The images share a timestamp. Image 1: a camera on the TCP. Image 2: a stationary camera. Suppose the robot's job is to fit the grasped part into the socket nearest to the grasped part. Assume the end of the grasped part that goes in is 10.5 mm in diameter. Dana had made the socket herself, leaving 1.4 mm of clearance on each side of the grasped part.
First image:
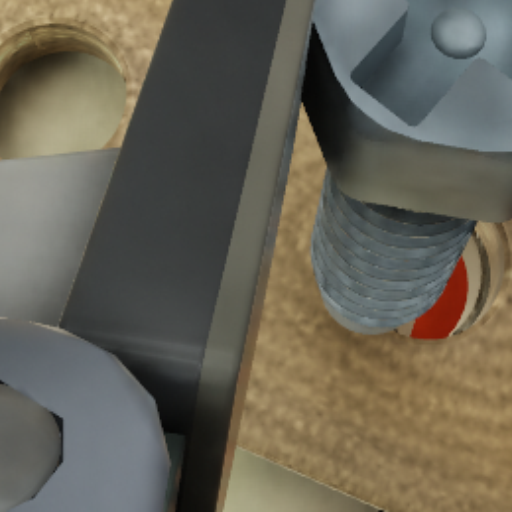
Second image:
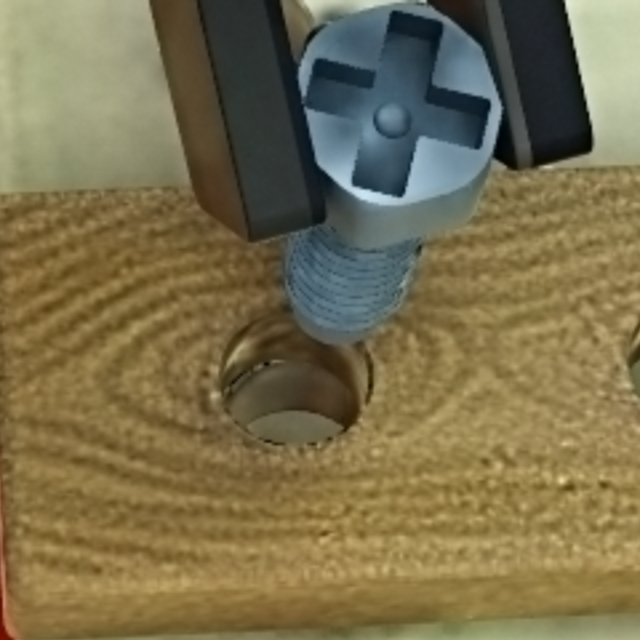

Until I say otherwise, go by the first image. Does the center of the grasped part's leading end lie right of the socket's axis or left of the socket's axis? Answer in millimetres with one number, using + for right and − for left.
-5.4
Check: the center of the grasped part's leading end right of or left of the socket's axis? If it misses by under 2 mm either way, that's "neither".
left
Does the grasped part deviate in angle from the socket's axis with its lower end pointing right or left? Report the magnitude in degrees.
left, 2°
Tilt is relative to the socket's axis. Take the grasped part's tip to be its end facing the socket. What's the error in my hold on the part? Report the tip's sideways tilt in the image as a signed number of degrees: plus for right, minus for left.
-2°
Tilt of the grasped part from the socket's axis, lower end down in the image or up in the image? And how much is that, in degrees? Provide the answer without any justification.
down, 10°
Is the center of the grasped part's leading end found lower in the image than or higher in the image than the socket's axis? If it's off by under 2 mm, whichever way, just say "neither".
lower
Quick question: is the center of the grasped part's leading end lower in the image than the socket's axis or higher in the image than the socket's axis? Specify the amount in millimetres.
lower, 2.8 mm
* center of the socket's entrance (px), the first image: (429, 259)
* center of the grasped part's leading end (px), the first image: (369, 285)
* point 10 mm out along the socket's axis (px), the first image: (441, 242)
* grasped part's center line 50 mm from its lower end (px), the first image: (464, 18)
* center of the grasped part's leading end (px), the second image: (337, 302)
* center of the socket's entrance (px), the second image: (293, 375)
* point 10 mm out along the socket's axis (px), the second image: (299, 322)
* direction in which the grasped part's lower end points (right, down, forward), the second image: [-0.06, 0.24, 0.97]
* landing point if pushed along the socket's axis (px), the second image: (334, 326)
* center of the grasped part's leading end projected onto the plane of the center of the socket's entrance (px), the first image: (366, 292)
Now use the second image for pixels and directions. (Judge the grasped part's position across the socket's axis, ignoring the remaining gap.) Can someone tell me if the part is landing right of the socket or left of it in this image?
It's landing right of it.
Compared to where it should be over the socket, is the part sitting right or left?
right
